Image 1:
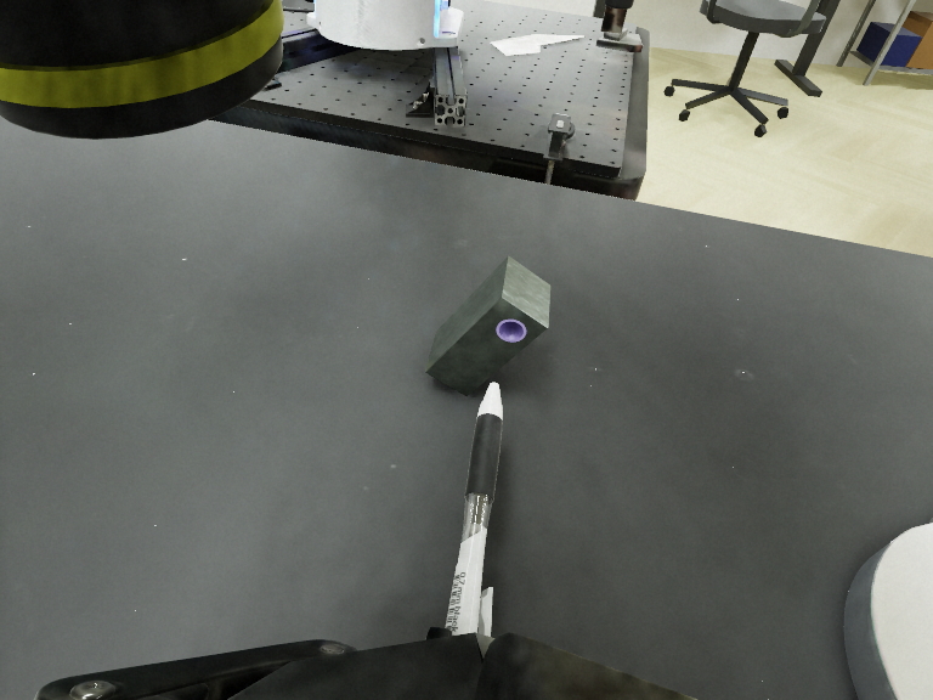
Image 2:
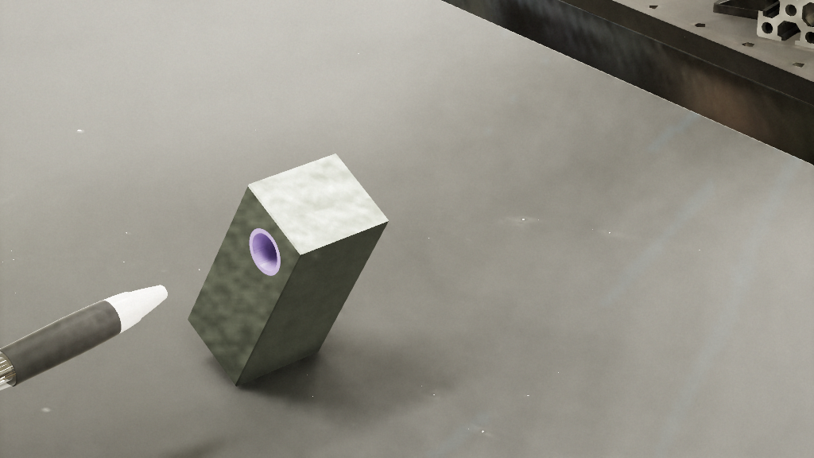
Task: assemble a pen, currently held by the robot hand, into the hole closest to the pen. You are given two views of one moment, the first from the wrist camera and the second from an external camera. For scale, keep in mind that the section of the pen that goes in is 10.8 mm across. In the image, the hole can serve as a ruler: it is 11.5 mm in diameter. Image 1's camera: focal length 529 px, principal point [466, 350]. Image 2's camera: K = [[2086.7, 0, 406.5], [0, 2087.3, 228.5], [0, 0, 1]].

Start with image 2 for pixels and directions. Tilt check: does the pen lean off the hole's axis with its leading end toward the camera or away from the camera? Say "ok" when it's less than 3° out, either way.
ok
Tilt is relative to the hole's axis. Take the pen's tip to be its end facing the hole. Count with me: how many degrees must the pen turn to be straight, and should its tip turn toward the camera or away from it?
2 degrees, away from the camera.
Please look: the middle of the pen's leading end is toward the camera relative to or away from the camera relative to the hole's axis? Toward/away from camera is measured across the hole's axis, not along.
away
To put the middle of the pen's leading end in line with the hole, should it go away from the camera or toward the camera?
toward
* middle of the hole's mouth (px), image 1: [511, 330]
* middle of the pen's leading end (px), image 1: [494, 384]
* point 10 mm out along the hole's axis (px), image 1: [509, 345]
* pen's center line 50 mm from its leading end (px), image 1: [480, 491]
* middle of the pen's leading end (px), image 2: [163, 291]
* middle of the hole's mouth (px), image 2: [264, 252]
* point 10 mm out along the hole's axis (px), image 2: [237, 262]
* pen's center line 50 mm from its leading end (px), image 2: [15, 363]
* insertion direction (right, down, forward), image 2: [0.74, -0.29, 0.61]
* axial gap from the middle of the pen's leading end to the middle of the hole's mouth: 33.3 mm
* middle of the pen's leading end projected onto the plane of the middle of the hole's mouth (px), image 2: [256, 256]
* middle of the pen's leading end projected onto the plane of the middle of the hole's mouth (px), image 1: [501, 333]
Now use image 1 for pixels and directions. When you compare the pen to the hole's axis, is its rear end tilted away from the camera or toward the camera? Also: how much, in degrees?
away, 5°
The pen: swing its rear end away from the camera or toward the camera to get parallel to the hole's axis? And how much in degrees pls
toward, 5°
